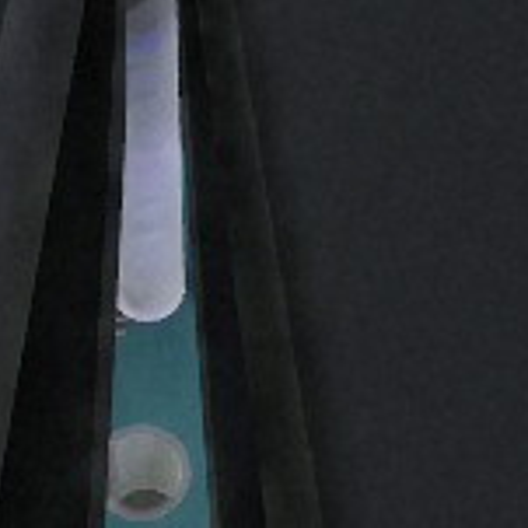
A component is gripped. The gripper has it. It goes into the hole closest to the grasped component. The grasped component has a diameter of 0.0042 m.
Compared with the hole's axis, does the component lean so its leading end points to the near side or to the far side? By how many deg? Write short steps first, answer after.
If it were straight, the component would be seen about 27° from end-on
It's seen about 26° from end-on
Its back end leans 27 - 26 = 1° to the near side, so its leading end points to the far side
So: far side, 1°
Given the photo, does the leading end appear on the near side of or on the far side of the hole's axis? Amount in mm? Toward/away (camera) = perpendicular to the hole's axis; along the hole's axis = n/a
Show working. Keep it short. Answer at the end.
Leading end at (147, 291), hole at (140, 471)
Gap along the axis ≈ 22.0 mm
Pushed straight in, it lands at (158, 442)
Its miss has a component of 27.5 px to the far side
Scale that way ≈ 14.33 px/mm
Offset = 27.5 / 14.33 = 1.9 mm
So: far side, 1.9 mm
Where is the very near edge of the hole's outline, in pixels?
(143, 511)
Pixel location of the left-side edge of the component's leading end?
(111, 294)
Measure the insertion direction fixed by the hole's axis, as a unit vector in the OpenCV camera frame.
[0.04, 0.61, 0.79]
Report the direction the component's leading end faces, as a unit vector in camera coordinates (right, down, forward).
[0.04, 0.60, 0.80]
